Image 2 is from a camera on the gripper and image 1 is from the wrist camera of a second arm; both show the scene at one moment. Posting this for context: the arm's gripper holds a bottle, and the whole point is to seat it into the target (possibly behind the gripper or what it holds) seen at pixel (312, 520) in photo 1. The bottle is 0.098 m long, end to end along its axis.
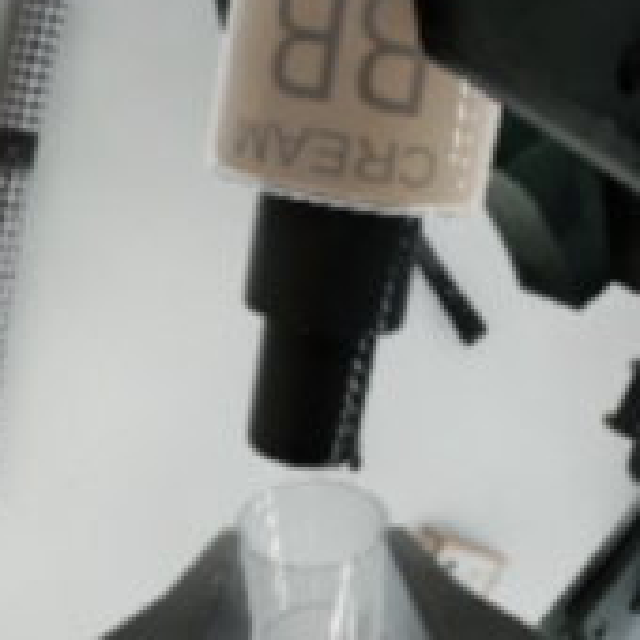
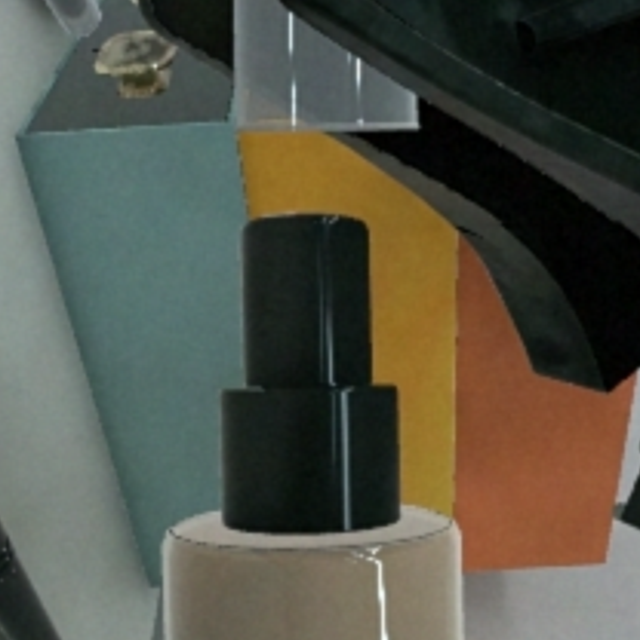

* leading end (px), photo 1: (300, 448)
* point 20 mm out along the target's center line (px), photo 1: (306, 402)
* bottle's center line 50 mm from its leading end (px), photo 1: (358, 99)
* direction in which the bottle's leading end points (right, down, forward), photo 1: [-0.16, 0.95, 0.27]
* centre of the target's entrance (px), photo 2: (326, 129)
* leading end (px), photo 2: (304, 221)
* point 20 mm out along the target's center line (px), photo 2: (330, 292)
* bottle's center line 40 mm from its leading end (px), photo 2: (312, 539)
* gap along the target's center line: 11.0 mm
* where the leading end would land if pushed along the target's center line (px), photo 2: (301, 129)
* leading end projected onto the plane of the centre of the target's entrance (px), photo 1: (303, 510)
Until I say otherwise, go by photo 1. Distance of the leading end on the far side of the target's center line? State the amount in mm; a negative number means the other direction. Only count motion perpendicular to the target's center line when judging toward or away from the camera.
2.9
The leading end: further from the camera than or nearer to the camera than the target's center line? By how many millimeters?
further, 2.9 mm
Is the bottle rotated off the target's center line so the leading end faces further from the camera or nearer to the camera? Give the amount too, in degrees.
nearer, 8°
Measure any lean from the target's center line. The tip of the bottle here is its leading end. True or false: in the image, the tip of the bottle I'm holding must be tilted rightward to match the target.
True
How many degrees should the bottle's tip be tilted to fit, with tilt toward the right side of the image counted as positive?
11°
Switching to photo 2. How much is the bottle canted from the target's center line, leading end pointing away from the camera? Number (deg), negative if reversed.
14
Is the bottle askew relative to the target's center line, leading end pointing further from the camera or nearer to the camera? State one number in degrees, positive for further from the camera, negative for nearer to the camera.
14
